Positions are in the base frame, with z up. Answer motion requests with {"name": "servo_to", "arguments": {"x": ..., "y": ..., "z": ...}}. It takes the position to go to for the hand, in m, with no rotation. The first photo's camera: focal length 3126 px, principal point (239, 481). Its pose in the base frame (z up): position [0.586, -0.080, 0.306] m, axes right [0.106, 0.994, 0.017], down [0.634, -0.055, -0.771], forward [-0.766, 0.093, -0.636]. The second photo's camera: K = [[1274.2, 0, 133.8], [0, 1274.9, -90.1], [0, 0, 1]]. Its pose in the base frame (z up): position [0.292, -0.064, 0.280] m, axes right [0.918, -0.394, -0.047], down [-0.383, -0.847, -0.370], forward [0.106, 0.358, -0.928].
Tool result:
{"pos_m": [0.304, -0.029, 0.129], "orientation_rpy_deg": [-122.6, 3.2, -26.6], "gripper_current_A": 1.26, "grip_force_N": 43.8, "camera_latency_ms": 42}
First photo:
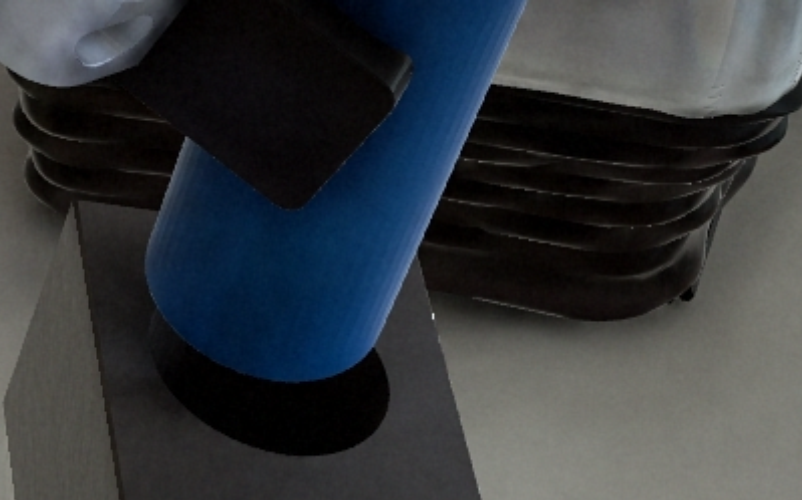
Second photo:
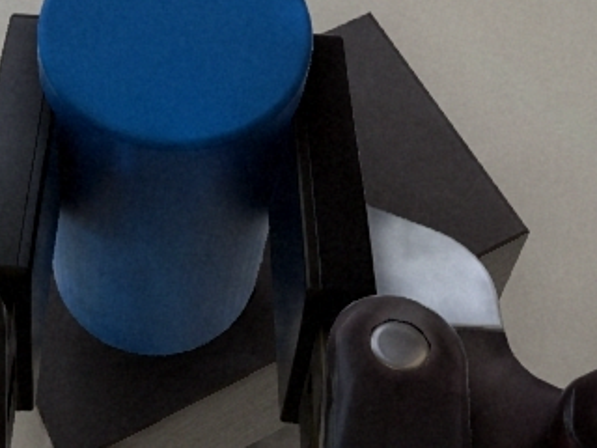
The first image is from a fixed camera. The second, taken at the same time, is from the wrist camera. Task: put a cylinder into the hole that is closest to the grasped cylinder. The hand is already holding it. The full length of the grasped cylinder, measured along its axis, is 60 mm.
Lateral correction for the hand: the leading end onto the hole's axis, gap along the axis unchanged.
{"name": "servo_to", "arguments": {"x": 0.306, "y": -0.026, "z": 0.128}}
